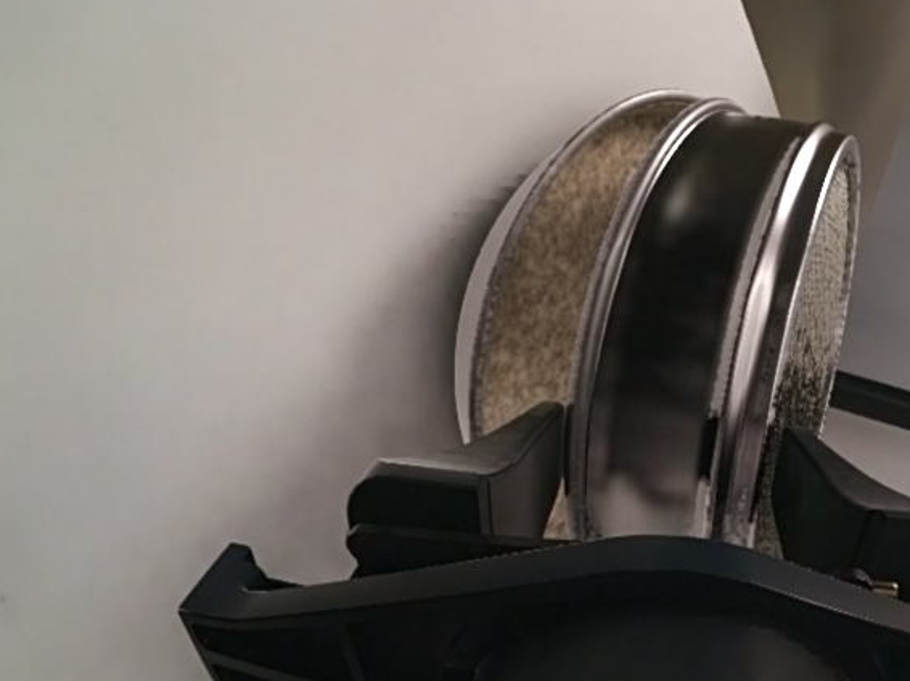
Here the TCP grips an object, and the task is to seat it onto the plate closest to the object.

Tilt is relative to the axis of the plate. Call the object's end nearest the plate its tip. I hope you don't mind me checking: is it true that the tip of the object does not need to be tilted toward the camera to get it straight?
Yes

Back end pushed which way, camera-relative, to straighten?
Toward the camera.

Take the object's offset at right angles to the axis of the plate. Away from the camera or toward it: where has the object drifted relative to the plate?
Toward it

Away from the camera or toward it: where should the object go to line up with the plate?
Away from it

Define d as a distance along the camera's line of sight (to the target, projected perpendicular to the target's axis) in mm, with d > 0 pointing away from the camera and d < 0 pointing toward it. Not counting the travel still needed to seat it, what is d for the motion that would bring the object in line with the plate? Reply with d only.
10.9

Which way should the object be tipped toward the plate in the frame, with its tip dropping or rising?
rising

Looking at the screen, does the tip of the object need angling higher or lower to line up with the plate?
Higher

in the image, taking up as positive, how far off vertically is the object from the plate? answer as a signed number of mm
-4.4 mm
